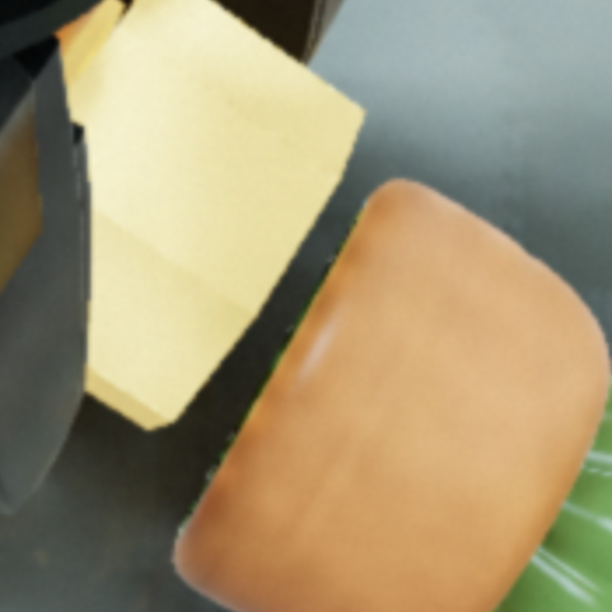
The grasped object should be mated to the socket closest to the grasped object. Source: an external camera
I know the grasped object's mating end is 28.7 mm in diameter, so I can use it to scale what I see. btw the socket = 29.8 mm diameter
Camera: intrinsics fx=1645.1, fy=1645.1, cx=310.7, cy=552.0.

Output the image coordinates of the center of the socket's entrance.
(273, 369)

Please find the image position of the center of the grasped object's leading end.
(254, 276)

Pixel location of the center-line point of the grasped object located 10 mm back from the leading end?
(148, 205)

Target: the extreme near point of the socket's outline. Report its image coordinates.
(274, 375)

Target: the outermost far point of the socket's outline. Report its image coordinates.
(271, 364)

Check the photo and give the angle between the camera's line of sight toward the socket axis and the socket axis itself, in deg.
89

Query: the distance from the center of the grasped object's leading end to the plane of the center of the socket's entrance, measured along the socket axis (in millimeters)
5

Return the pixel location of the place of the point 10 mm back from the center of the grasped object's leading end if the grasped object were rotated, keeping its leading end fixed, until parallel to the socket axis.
(144, 213)

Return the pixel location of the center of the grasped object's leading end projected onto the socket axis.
(219, 338)

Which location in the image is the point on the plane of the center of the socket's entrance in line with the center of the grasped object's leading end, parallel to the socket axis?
(307, 306)

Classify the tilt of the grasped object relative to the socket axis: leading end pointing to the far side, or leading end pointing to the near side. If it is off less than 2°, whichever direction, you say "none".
Far side

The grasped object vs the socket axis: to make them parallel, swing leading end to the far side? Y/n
No

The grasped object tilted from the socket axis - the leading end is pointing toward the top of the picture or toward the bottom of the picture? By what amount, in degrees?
4° down

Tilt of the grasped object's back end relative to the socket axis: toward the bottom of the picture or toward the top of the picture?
Up
